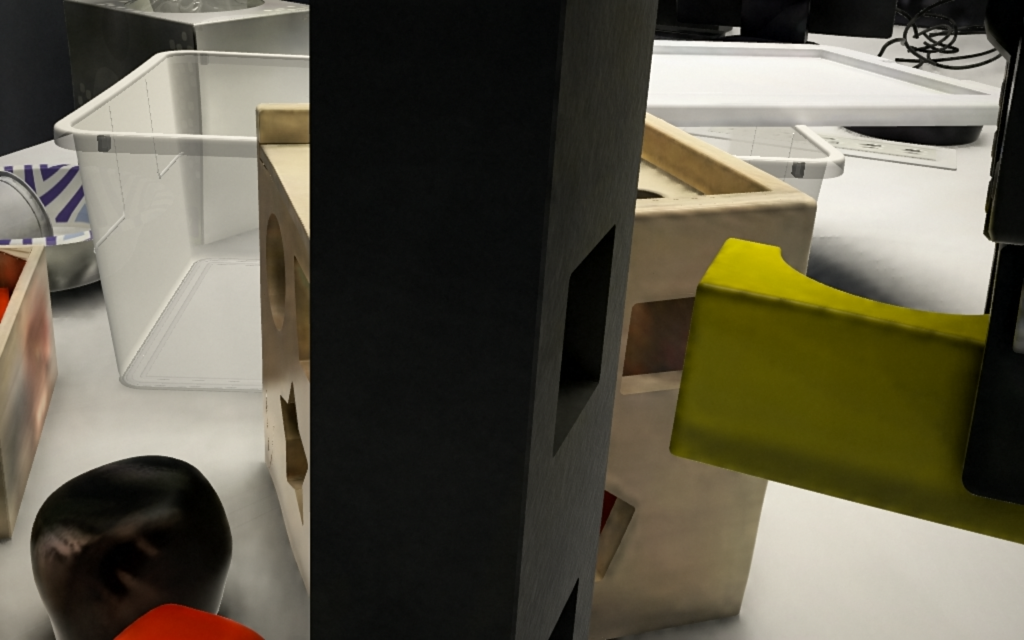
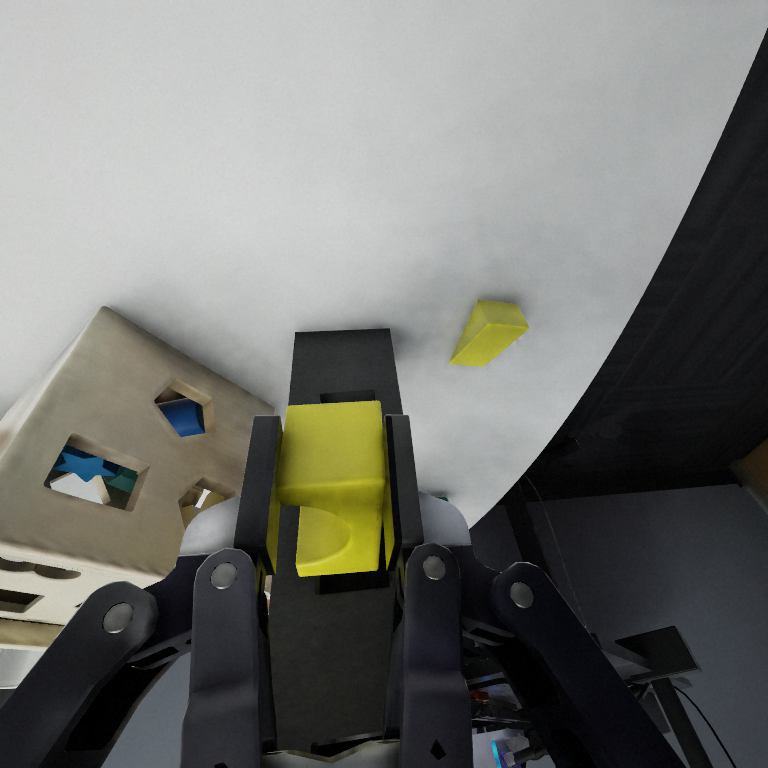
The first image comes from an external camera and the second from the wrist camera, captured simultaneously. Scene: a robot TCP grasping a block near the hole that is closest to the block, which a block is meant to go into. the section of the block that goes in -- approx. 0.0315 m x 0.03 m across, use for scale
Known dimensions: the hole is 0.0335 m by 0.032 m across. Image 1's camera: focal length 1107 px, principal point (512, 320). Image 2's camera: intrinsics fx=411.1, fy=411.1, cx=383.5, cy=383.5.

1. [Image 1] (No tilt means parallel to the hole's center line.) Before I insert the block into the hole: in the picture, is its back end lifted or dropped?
Dropped
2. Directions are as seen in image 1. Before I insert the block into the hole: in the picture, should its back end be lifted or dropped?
Lifted
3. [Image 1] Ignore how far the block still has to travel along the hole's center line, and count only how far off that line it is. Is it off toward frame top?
Yes
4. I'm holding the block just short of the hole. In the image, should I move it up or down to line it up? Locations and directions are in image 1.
down
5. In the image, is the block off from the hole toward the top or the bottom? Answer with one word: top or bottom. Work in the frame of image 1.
top
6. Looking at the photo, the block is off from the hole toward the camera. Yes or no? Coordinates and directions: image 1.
No
